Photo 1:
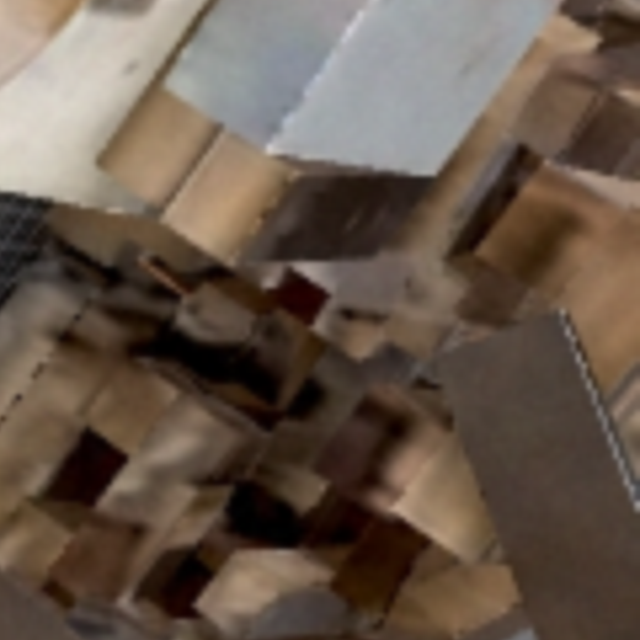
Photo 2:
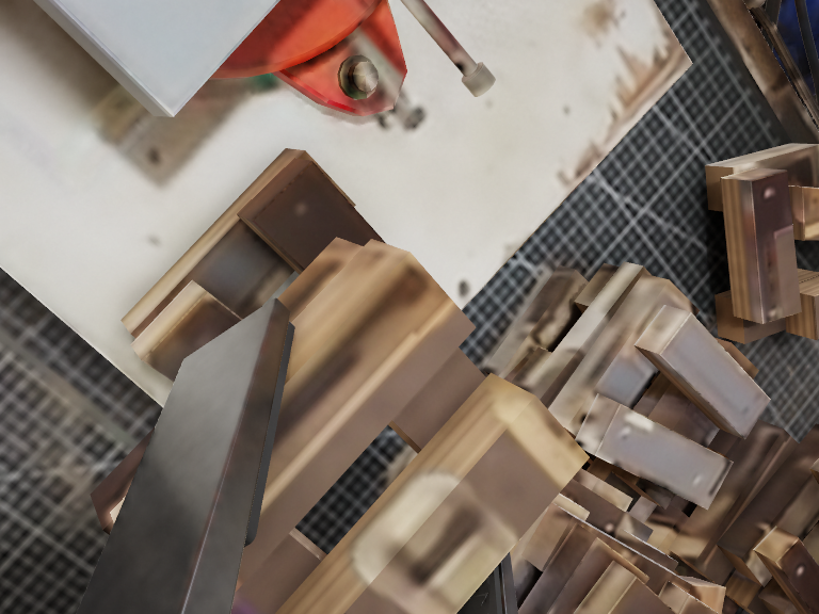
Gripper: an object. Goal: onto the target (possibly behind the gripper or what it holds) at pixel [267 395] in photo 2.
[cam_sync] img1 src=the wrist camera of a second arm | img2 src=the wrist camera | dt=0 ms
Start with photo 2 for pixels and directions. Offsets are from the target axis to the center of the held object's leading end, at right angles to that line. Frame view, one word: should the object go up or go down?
up
